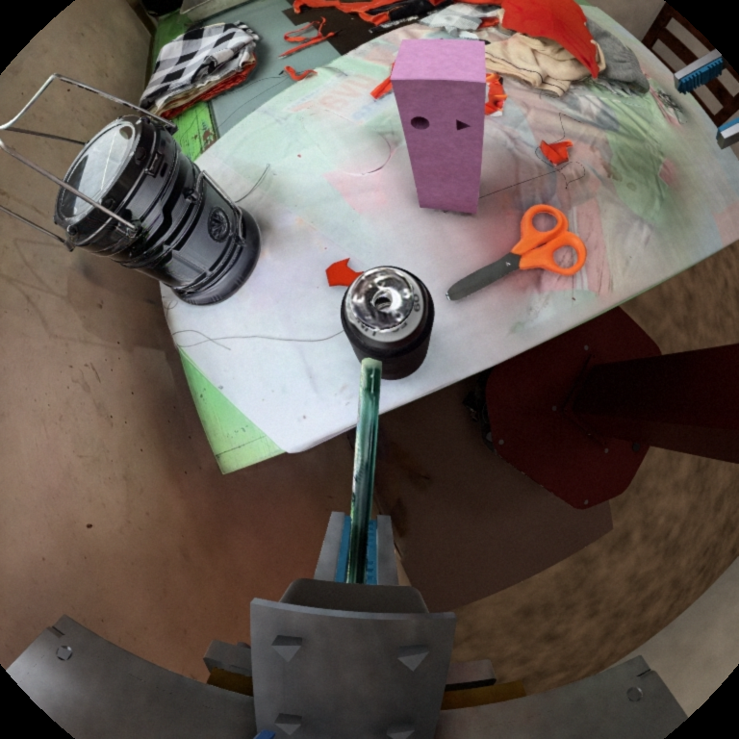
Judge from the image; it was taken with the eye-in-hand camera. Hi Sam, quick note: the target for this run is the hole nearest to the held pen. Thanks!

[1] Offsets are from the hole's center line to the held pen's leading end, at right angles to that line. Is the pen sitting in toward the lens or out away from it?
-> out
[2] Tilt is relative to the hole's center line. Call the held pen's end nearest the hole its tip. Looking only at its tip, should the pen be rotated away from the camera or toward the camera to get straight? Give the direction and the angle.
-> Toward the camera, 4°
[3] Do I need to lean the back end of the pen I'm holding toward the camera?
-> No.
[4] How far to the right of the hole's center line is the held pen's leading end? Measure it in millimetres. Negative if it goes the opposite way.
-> -1.9
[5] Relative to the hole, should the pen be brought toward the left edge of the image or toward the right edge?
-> It should be brought toward the right edge.
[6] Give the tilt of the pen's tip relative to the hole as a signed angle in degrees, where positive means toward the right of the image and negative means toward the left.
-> -7°
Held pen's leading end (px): (371, 359)
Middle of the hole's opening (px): (420, 123)
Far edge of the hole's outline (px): (418, 129)
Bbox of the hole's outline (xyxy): [410, 116, 429, 129]
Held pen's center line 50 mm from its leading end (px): (363, 476)
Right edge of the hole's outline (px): (429, 125)
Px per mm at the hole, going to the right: 1.8
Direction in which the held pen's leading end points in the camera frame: [0.07, -0.99, 0.11]
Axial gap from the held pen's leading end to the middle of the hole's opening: 133.8 mm
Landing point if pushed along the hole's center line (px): (416, 125)
